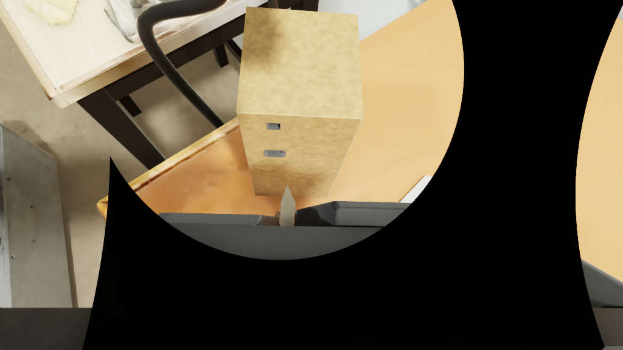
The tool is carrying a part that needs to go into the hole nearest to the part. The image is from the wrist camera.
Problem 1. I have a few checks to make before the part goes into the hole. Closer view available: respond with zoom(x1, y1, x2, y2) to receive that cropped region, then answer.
zoom(240, 120, 350, 230)
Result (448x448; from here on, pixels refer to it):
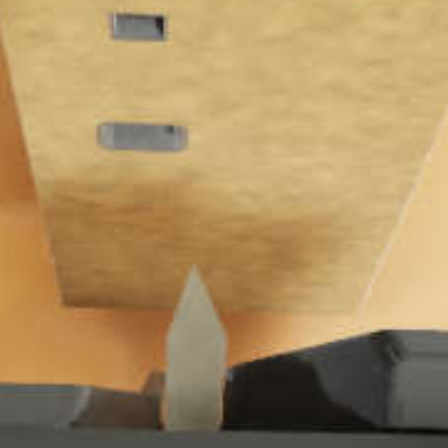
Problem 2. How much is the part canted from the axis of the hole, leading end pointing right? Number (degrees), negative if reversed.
0
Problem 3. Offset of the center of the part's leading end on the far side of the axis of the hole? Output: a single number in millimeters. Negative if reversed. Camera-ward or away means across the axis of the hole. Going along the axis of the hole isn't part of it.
+3.0
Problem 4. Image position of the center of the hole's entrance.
[142, 137]
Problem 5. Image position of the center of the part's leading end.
[194, 263]
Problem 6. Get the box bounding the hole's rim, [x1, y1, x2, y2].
[101, 123, 182, 150]
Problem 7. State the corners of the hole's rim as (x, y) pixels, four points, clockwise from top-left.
[101, 123], [182, 126], [181, 150], [104, 147]
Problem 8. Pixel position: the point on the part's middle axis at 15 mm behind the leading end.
[191, 405]
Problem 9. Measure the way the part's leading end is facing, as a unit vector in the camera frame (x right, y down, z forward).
[0.00, -0.94, 0.35]
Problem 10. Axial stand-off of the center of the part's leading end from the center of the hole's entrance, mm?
12.7 mm
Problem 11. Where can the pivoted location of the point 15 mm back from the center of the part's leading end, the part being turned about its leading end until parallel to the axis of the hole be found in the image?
[190, 405]
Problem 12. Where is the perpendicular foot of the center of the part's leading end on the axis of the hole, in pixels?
[137, 251]
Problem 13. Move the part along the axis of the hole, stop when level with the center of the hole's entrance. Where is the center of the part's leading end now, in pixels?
[198, 151]
